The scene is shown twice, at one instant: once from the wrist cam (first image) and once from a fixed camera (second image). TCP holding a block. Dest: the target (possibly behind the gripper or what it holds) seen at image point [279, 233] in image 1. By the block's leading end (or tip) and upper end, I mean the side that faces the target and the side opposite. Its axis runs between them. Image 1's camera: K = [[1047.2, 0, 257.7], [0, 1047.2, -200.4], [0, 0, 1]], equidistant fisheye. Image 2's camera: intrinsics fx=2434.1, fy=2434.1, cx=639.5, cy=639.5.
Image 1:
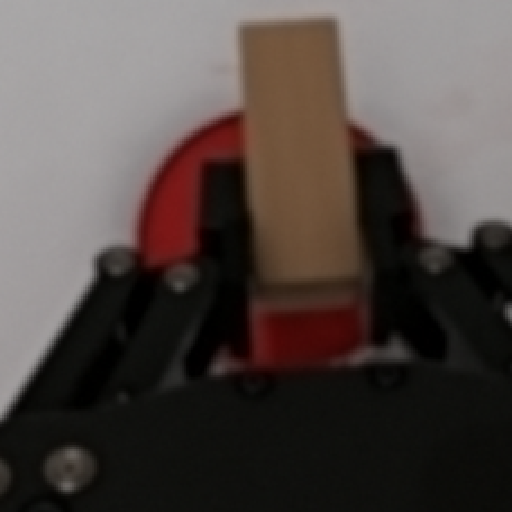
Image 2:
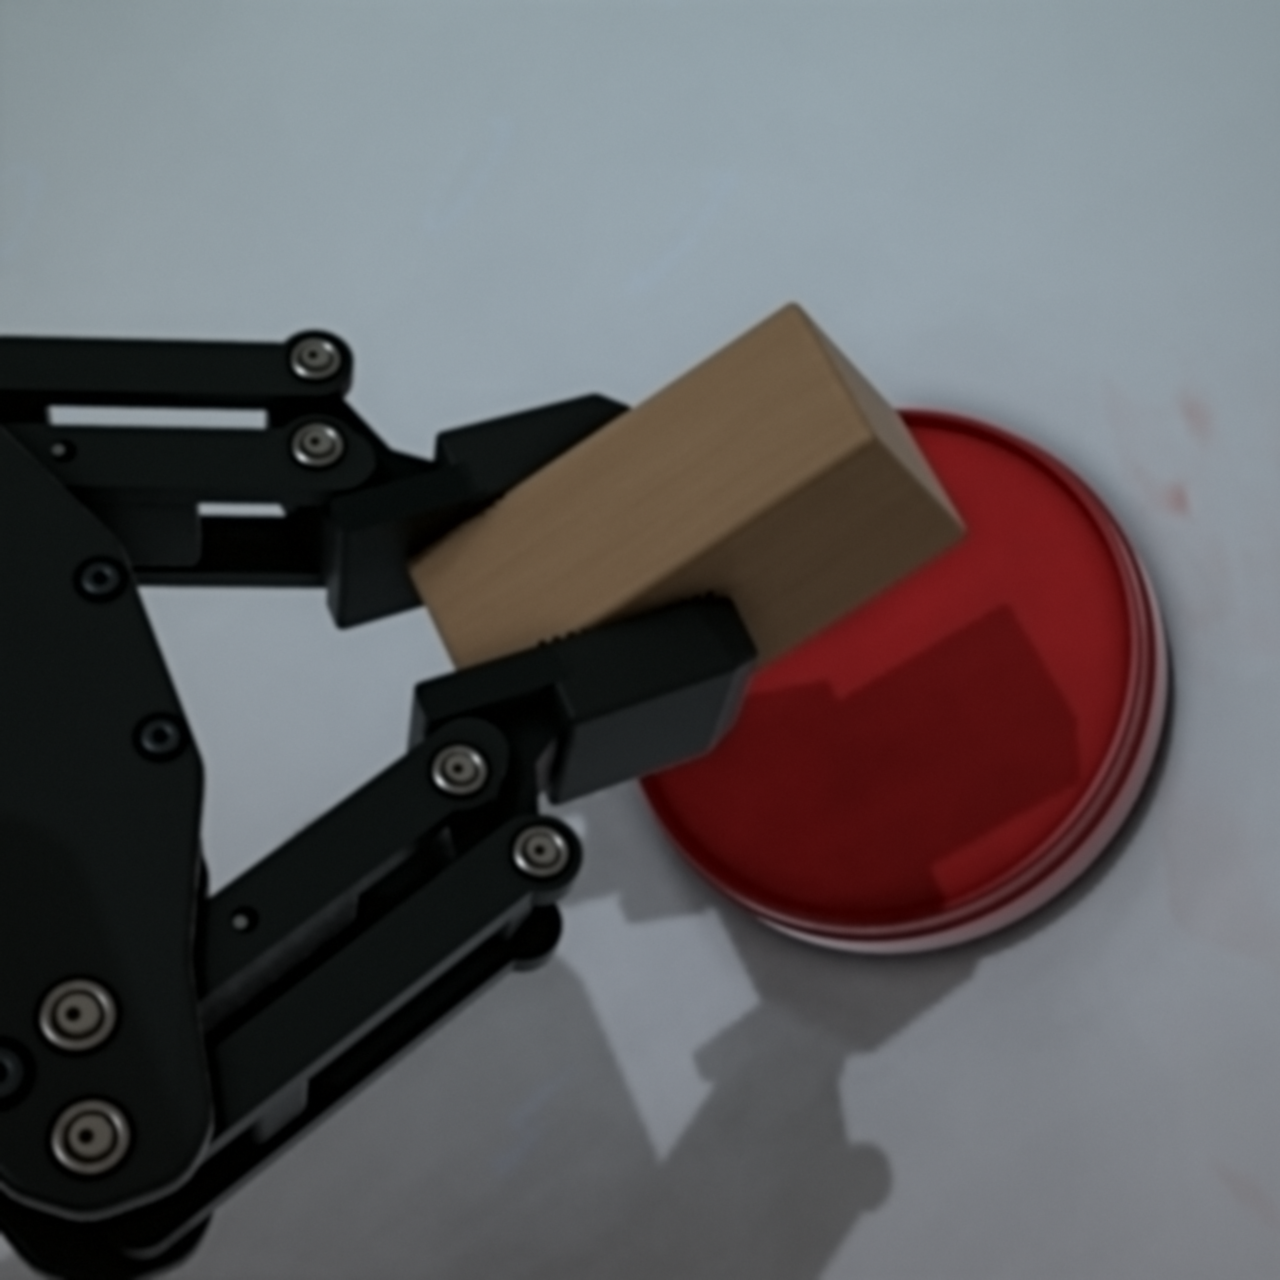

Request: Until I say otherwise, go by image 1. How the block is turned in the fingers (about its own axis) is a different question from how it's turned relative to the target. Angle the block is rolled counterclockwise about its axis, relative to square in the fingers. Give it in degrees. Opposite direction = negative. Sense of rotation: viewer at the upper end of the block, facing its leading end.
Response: 1
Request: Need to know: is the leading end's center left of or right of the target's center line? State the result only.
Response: right
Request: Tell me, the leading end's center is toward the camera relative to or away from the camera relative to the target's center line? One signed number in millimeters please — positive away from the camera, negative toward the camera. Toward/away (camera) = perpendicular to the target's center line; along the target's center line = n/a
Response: -2.9
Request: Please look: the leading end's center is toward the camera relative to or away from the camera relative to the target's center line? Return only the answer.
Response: toward
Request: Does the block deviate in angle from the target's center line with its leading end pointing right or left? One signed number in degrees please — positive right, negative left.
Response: 0
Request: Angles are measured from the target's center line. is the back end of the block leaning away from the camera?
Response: no
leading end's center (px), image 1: [296, 192]
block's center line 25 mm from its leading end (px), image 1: [297, 153]
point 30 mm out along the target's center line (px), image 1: [278, 192]
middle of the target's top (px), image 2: [870, 660]
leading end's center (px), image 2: [748, 591]
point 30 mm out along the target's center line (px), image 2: [790, 581]
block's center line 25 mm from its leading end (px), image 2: [649, 516]
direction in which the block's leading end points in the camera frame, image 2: [0.41, 0.26, 0.88]
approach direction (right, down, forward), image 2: [0.37, 0.29, 0.89]
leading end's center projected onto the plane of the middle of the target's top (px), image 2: [859, 695]
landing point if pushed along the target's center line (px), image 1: [294, 245]
